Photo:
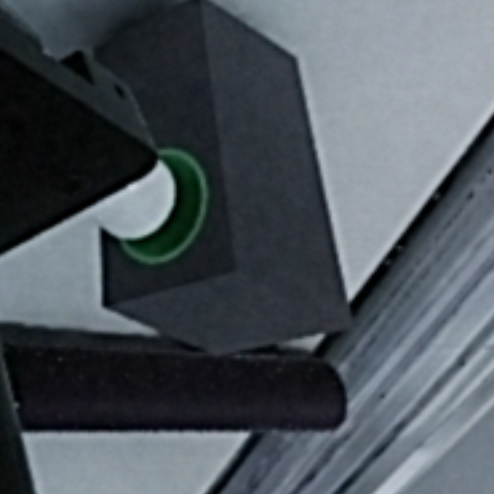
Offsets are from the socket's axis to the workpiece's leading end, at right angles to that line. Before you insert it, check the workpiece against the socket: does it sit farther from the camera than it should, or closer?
Closer
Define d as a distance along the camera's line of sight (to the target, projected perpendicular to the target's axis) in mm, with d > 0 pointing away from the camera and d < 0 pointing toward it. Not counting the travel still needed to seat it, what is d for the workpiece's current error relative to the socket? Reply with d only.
-9.2
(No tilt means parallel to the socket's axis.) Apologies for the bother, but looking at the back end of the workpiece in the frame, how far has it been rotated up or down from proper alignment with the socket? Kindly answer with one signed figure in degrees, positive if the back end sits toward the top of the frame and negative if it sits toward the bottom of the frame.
+7°
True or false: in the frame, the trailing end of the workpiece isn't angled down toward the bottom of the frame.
True
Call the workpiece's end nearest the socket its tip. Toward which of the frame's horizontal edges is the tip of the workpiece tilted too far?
Toward the bottom edge
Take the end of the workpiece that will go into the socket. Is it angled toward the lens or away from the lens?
Away from the lens
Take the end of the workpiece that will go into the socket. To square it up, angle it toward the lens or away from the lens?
Toward the lens
